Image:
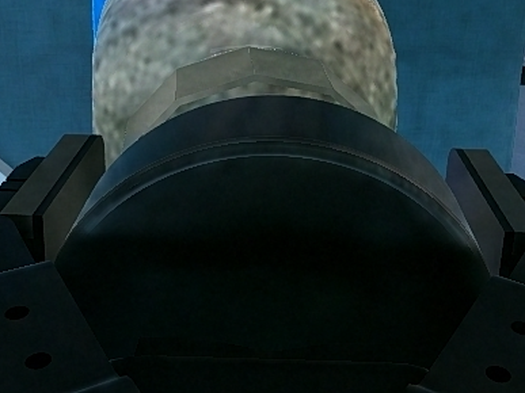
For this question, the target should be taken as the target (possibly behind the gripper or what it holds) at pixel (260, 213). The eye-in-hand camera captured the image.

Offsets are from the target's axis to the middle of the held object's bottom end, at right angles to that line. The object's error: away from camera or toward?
Toward the camera.
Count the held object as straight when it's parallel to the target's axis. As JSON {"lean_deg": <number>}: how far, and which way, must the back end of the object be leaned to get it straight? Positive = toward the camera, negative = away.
{"lean_deg": -4}
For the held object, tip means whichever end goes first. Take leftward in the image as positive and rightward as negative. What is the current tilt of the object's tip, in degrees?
-7°
